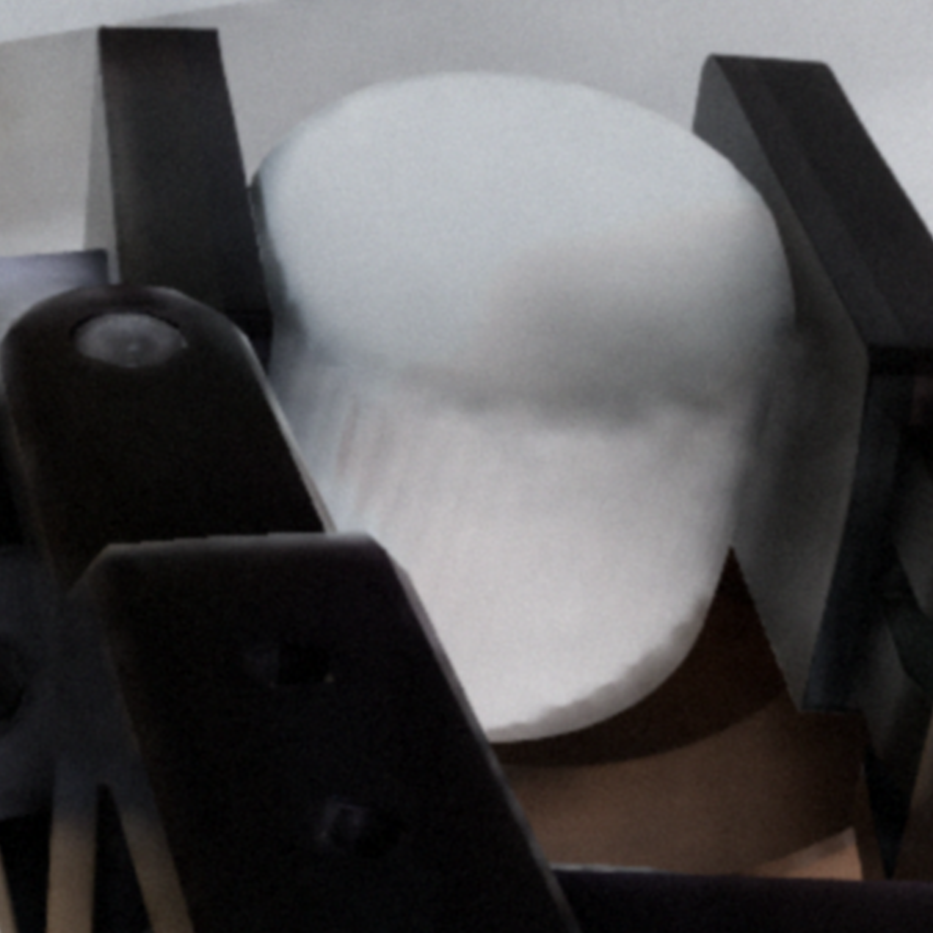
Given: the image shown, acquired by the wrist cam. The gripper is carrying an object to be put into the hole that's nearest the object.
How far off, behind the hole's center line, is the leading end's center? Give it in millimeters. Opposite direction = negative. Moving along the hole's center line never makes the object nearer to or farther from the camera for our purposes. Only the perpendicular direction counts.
-1.0

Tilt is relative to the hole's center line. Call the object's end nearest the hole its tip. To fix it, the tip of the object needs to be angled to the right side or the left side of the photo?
It needs to be angled to the right side.

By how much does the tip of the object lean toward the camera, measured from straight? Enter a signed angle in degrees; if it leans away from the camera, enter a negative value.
-6.6°

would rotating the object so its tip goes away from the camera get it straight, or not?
no

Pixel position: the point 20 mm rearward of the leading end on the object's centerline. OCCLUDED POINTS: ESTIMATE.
(495, 272)

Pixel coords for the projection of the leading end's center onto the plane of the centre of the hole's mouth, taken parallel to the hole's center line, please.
(455, 591)

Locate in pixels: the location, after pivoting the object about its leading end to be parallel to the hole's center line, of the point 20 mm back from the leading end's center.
(401, 251)

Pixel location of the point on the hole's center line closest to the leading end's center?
(556, 508)
